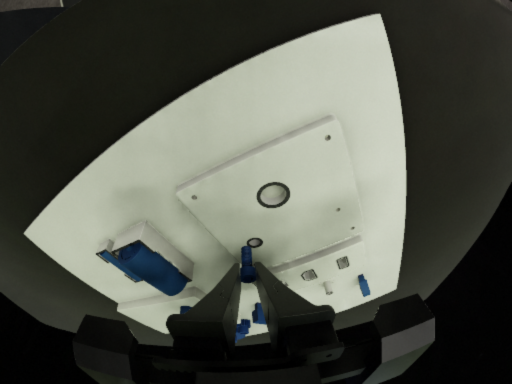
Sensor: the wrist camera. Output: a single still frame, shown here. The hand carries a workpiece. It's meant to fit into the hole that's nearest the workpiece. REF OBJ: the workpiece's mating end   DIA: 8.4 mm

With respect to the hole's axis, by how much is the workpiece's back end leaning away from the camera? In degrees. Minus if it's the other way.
-1
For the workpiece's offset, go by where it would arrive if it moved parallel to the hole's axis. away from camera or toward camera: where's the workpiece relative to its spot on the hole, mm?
away from camera, 6 mm
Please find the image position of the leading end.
(246, 248)
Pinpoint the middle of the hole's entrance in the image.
(254, 242)
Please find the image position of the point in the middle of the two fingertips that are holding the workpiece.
(249, 265)
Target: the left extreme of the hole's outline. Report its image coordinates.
(249, 243)
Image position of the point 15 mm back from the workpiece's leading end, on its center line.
(247, 264)
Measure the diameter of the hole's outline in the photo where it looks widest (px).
11
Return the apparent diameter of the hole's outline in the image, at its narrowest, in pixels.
7
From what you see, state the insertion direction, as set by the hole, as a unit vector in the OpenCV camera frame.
[-0.08, -0.63, 0.78]
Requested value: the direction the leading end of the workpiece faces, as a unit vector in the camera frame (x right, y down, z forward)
[-0.08, -0.61, 0.79]
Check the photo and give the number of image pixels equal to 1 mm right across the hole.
1.3
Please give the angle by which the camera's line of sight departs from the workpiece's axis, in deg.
52
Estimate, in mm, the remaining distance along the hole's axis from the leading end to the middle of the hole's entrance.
1 mm
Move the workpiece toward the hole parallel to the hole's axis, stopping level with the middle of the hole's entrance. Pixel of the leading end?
(246, 248)
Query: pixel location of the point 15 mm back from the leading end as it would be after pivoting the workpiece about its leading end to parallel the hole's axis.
(247, 264)
